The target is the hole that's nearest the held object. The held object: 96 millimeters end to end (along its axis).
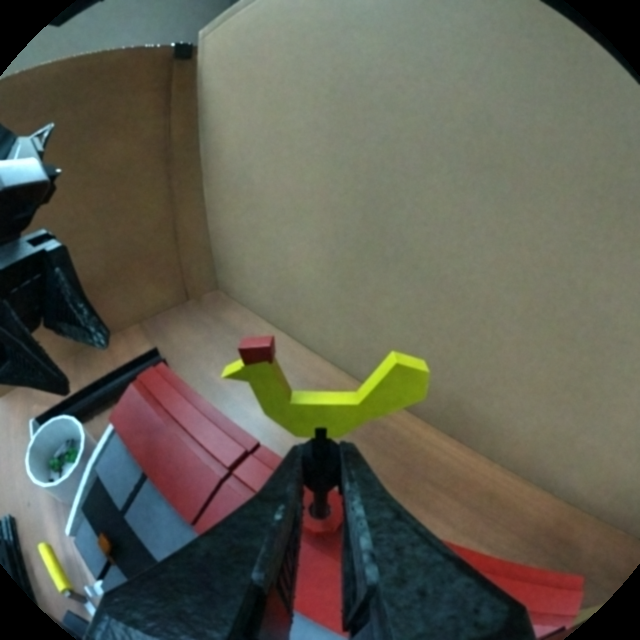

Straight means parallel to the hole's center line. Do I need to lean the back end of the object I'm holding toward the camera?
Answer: Yes.
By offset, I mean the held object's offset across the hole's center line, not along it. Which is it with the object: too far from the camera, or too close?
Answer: Too close to the camera, 4.4 mm.
